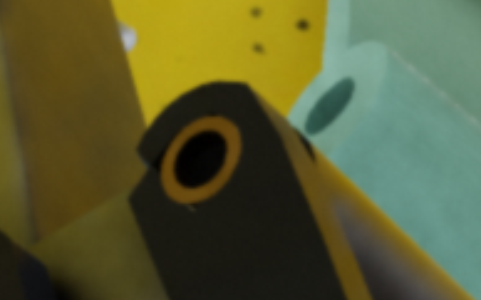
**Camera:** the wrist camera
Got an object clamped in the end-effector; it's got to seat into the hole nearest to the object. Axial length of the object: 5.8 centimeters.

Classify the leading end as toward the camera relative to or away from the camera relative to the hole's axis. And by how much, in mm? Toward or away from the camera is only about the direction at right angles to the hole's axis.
toward, 0.2 mm

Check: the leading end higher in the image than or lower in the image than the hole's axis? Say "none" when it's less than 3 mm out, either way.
lower

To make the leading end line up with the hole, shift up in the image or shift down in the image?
up

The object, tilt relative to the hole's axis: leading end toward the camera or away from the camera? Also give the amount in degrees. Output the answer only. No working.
away, 23°

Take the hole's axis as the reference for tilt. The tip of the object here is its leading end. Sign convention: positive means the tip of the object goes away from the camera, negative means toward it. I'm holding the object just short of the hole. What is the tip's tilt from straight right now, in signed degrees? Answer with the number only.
23

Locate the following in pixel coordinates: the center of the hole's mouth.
[329, 106]

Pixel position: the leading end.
[129, 43]

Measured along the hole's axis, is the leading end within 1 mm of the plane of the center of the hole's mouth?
no

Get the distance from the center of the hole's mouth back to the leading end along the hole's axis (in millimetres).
25.0 mm

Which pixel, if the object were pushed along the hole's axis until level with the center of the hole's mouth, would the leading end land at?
[280, 169]

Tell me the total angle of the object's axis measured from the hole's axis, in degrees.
23°
